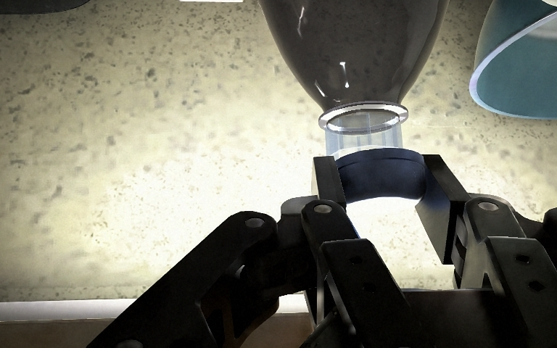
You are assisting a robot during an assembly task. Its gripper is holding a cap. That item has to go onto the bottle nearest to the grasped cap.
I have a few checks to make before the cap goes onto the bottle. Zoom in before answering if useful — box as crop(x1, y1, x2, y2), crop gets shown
crop(280, 70, 460, 250)
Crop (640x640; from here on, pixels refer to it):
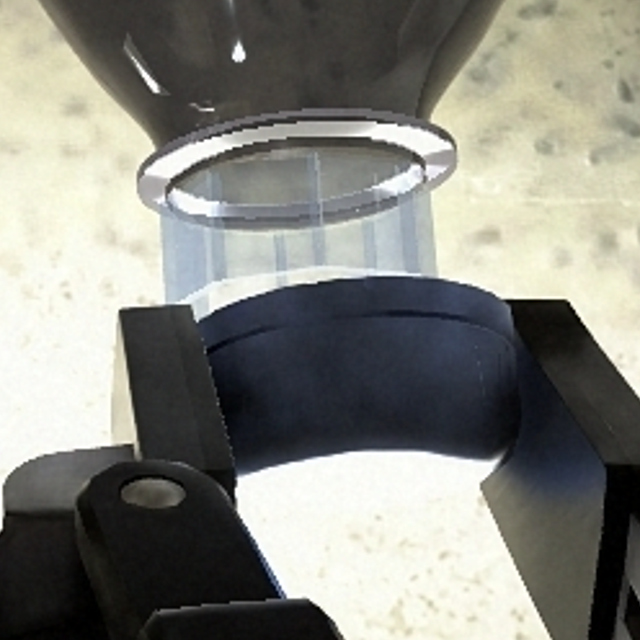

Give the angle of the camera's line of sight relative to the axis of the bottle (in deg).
75°

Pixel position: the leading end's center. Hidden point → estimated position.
[341, 332]

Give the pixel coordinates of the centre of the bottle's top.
[302, 305]

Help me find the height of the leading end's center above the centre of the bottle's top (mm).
3.1 mm

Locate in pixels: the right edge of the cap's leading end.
[511, 316]

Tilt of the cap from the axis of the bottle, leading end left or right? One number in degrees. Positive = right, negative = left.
-1

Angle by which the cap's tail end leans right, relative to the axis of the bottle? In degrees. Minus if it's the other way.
1

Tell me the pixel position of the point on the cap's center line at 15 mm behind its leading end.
[356, 480]

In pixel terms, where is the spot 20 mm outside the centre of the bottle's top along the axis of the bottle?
[316, 505]

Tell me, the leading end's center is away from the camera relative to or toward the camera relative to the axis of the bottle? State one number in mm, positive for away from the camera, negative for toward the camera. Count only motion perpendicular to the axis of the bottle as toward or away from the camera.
-0.2

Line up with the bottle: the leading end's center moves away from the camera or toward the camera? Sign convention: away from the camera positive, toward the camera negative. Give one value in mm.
0.2

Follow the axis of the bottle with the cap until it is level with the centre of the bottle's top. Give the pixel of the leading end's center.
[339, 302]

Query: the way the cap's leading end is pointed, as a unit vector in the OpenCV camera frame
[-0.03, -0.95, 0.30]

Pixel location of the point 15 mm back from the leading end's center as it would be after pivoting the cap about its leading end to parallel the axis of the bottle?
[352, 483]

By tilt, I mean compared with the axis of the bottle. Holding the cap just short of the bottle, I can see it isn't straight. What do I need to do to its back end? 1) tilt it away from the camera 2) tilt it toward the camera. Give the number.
1

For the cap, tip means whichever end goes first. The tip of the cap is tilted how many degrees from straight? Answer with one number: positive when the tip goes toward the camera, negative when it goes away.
-4°
